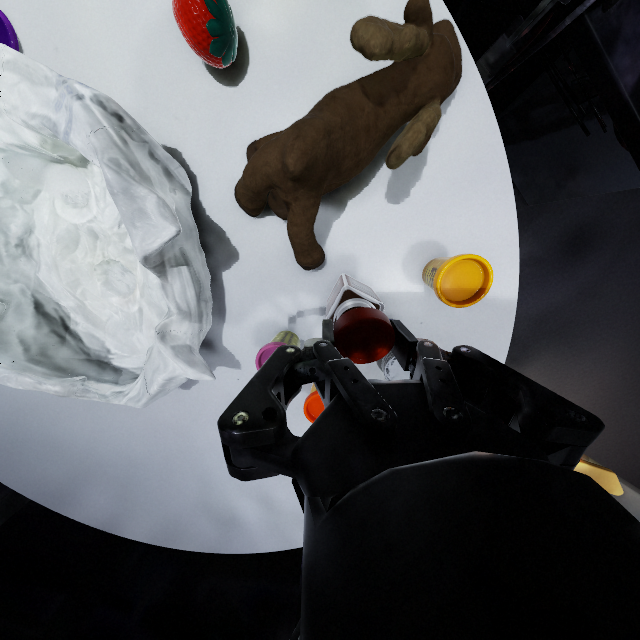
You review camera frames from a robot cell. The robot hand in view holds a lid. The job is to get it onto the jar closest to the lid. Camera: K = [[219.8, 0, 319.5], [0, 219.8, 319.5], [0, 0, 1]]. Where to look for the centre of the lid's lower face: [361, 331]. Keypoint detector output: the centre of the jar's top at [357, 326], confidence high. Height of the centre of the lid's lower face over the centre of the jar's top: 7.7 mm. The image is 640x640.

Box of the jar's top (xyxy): [333, 303, 382, 348]
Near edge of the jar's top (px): [351, 304]
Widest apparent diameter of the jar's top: 49 px
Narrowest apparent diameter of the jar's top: 44 px
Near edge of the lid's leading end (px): [354, 308]
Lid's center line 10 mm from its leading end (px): [363, 340]
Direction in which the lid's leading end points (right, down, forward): [-0.02, -0.59, 0.81]
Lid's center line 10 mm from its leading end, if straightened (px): [362, 336]
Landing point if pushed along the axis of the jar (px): [360, 327]
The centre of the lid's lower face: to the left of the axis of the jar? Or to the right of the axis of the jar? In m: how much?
Right, 0.0016 m
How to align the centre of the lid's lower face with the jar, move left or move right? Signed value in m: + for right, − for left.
-0.0016
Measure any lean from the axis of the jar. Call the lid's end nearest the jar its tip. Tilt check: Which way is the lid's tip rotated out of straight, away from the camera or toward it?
The tip is rotated 16° toward the camera.
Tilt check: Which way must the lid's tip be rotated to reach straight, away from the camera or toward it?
The tip must be rotated 16° away from the camera.
